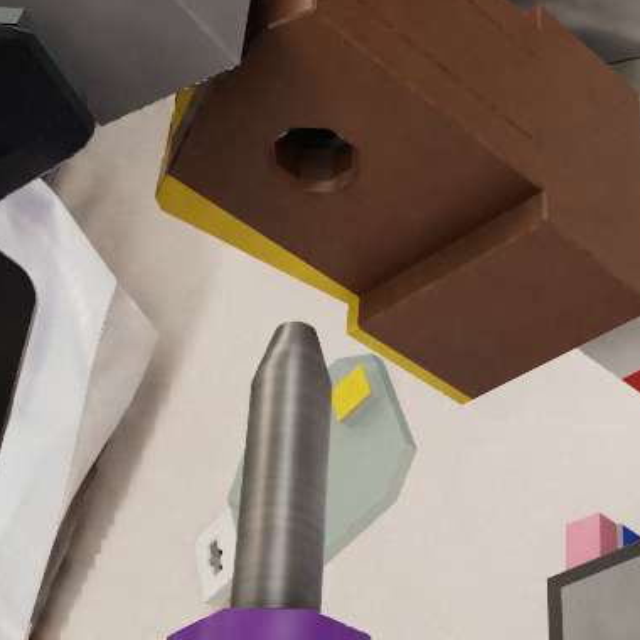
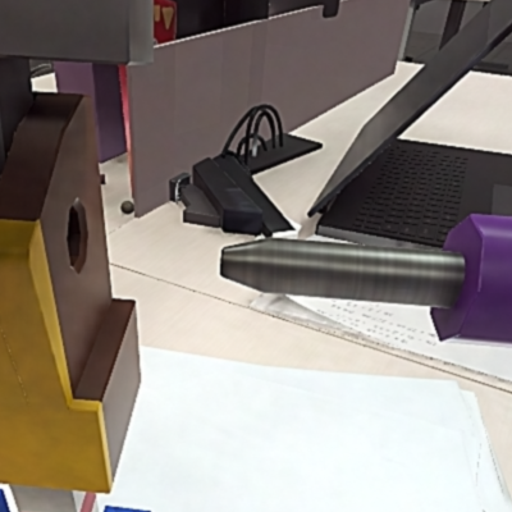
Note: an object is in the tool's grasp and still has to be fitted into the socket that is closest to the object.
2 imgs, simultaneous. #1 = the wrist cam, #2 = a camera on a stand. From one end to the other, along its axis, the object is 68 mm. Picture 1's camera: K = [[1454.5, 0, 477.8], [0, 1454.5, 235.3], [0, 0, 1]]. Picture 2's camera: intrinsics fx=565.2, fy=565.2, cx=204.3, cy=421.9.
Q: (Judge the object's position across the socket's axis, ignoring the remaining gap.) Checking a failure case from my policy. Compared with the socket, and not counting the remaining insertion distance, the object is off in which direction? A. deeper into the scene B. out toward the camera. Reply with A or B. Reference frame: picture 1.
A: A
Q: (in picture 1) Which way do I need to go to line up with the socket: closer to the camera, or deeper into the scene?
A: Closer to the camera.
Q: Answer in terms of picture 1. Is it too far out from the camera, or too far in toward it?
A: Too far out from the camera, 1.9 mm.
